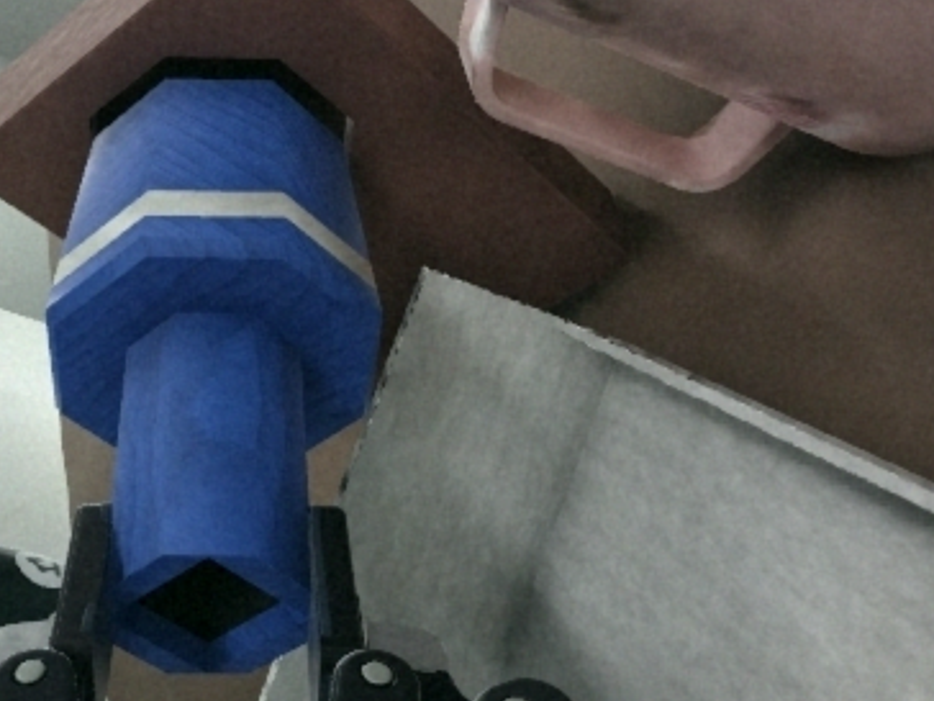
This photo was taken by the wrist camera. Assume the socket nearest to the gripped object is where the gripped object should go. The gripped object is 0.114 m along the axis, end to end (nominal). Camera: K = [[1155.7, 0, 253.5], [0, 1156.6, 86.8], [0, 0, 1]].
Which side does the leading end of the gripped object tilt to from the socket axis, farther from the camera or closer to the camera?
Farther
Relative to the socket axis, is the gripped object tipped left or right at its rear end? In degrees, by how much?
0°
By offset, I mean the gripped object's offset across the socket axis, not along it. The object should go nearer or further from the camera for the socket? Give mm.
Nearer, 3 mm.
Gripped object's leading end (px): (218, 179)
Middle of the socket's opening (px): (221, 159)
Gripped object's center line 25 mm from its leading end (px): (216, 248)
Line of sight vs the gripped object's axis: 39°
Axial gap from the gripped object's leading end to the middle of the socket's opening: 3 mm
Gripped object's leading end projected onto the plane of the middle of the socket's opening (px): (218, 169)
